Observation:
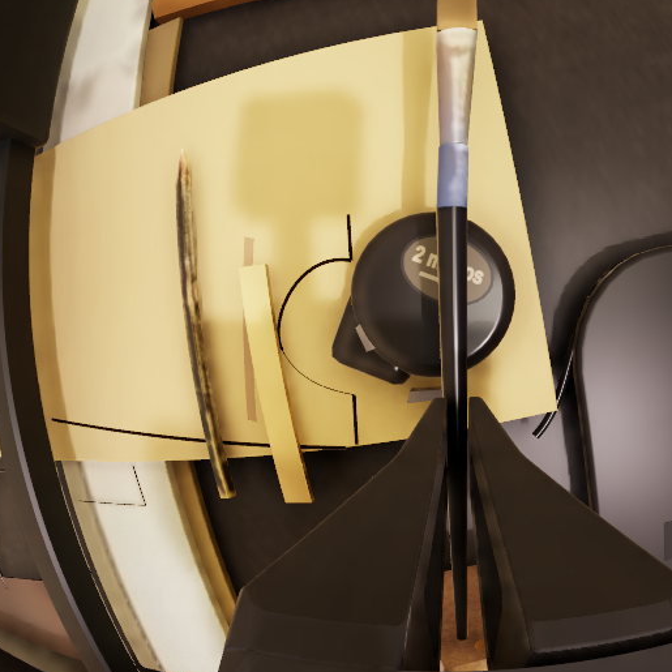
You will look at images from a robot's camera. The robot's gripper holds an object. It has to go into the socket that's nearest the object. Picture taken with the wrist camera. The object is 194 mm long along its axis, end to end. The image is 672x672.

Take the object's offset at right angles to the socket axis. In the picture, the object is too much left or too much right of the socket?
Too much left
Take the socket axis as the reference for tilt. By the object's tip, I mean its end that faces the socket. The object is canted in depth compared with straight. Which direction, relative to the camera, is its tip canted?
Away from the camera
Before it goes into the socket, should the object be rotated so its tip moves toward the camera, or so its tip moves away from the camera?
It should be rotated so its tip moves toward the camera.
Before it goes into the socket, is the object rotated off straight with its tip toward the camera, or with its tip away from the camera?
It's rotated with its tip away from the camera.
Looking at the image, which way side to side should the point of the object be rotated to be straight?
Right
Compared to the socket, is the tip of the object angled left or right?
Left.
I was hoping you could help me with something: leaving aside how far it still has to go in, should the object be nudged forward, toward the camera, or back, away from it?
forward
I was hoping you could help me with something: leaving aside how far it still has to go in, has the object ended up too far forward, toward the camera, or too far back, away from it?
back
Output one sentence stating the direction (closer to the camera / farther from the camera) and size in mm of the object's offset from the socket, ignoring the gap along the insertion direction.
The object is 2.8 mm farther from the camera.
